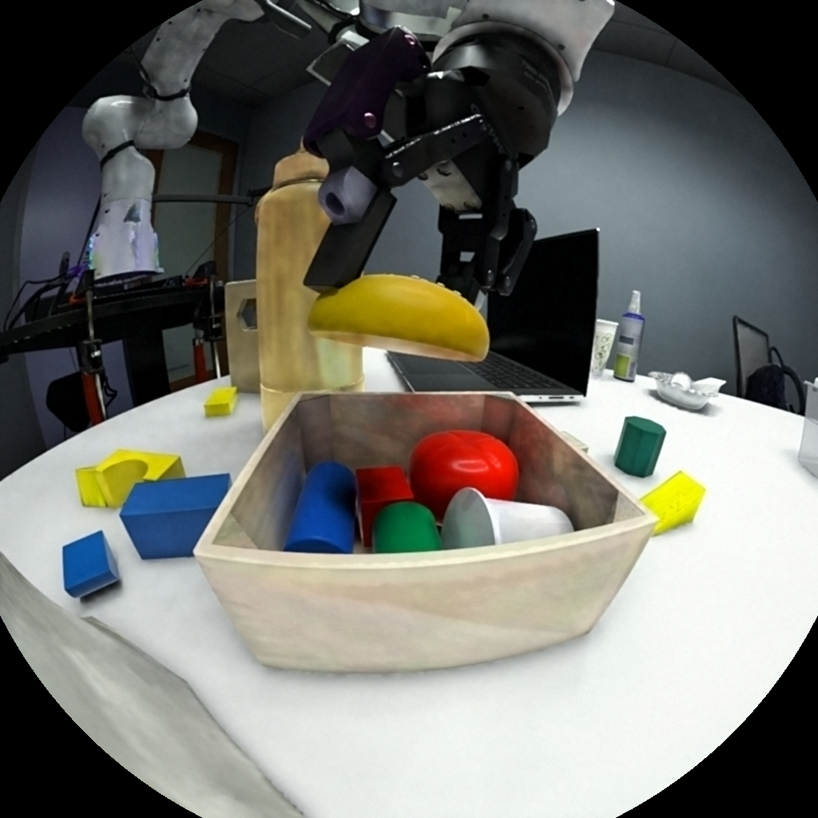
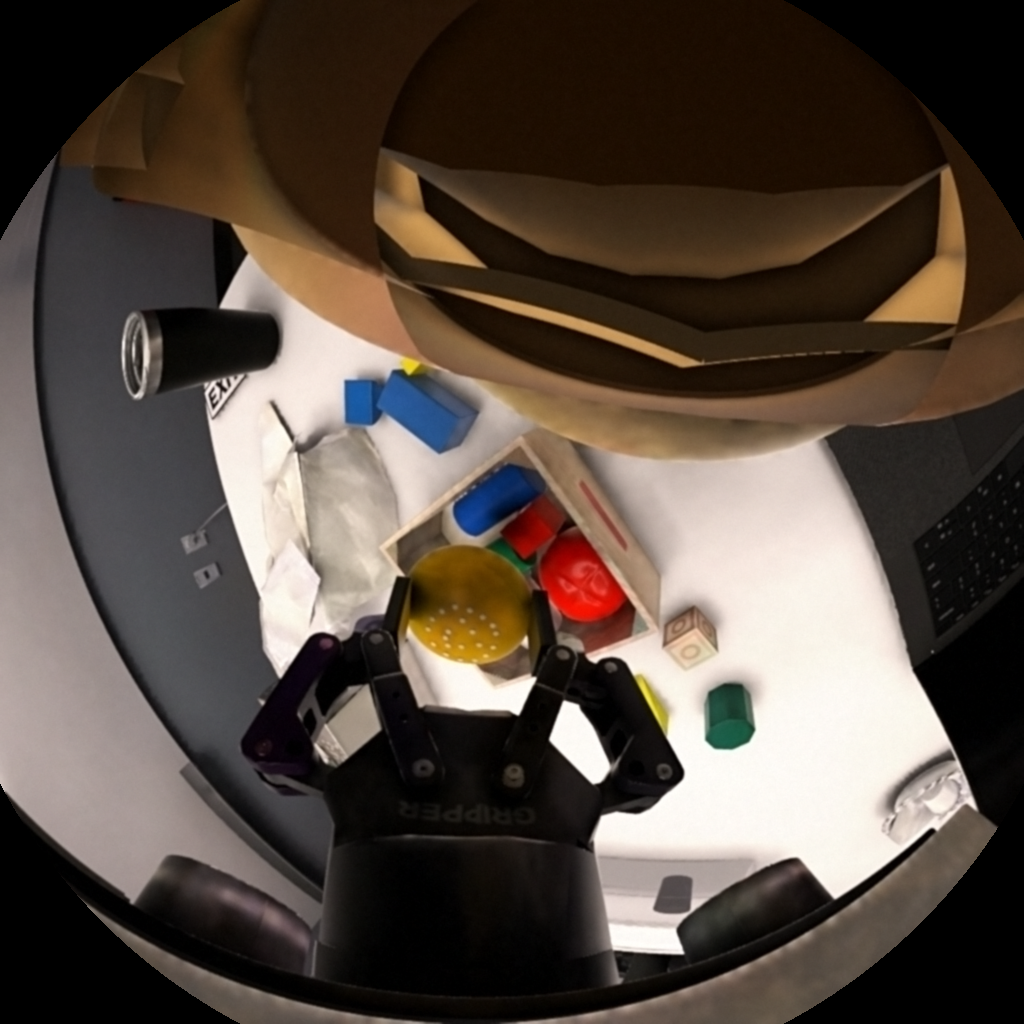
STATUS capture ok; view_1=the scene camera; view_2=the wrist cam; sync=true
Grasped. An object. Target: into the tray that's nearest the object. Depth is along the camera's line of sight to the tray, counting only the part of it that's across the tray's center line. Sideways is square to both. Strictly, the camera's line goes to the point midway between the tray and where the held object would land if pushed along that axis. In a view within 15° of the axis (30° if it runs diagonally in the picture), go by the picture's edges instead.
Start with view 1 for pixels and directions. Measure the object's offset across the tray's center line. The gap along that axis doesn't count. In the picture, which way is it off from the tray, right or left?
left
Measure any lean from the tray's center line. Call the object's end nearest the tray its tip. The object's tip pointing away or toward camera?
toward
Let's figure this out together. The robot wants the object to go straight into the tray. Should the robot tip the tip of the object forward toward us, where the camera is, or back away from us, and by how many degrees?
Back away from us, 13 degrees.
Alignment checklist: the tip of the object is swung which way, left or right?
left
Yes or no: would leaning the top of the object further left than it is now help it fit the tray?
yes
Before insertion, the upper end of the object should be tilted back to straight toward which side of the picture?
Left
